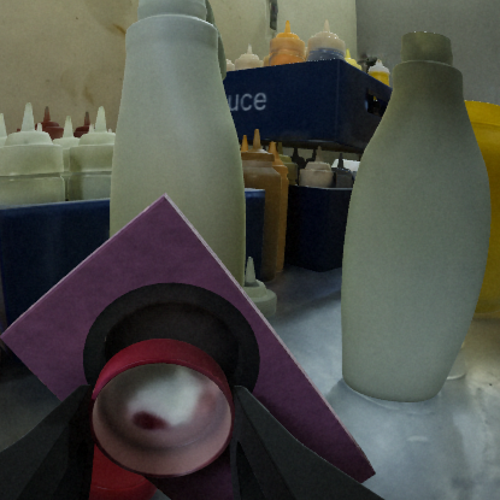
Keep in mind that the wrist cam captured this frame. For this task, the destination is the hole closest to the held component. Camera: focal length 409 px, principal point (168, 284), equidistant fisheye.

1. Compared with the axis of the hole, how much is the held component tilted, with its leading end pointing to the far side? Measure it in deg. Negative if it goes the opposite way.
1

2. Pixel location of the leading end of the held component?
(162, 395)

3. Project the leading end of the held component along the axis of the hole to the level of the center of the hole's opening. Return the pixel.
(162, 395)

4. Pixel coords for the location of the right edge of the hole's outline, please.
(242, 371)

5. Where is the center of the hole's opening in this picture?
(171, 368)

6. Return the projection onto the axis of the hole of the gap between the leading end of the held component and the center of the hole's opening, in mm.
0.2 mm

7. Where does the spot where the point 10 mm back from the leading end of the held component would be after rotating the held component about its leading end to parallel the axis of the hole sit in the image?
(161, 415)

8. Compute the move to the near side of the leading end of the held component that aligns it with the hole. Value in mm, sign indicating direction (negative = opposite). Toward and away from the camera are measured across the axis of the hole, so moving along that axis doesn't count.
9.1
